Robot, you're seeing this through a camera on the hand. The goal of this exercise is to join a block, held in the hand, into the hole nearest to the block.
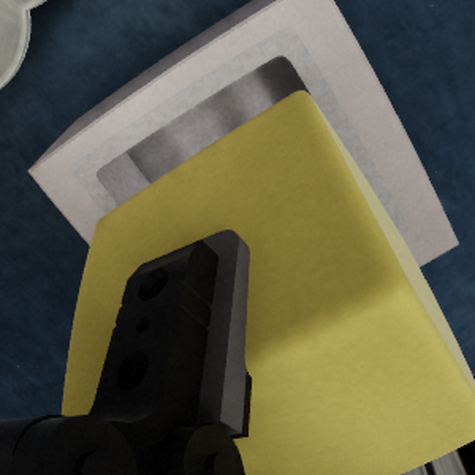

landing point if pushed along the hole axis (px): [257, 204]
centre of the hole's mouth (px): [246, 204]
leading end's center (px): [261, 237]
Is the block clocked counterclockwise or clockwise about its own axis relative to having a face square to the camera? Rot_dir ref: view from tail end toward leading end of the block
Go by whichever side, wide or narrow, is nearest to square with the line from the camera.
counterclockwise
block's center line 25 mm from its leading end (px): [272, 298]
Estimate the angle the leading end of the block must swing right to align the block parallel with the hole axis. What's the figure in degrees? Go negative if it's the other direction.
3
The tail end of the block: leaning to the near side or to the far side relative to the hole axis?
far side
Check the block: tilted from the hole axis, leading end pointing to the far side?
no
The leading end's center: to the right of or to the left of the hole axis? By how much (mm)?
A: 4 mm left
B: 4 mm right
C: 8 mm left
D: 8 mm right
B
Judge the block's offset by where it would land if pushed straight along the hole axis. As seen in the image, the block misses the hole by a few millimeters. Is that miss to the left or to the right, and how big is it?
To the right, 4 mm
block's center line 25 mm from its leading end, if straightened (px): [265, 287]
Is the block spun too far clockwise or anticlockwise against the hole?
anticlockwise
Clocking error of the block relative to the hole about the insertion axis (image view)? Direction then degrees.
CCW 2 deg
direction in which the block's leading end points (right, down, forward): [-0.11, -0.52, 0.84]
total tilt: 10°
